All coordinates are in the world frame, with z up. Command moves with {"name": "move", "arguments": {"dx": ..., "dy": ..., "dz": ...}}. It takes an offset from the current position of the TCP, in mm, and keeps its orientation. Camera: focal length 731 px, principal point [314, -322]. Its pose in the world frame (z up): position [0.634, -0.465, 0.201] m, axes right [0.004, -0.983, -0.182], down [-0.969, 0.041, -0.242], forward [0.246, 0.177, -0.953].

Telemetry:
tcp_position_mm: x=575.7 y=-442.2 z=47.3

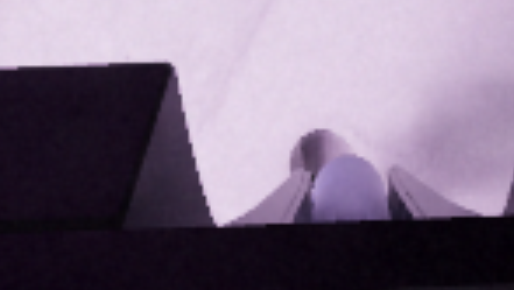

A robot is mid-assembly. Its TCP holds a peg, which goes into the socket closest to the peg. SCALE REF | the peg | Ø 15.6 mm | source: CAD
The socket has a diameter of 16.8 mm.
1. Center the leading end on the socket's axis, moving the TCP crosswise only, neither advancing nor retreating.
{"name": "move", "arguments": {"dx": -3.8, "dy": 9.6, "dz": 0.0}}
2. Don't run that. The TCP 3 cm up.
{"name": "move", "arguments": {"dx": 0.0, "dy": 0.0, "dz": 30.0}}
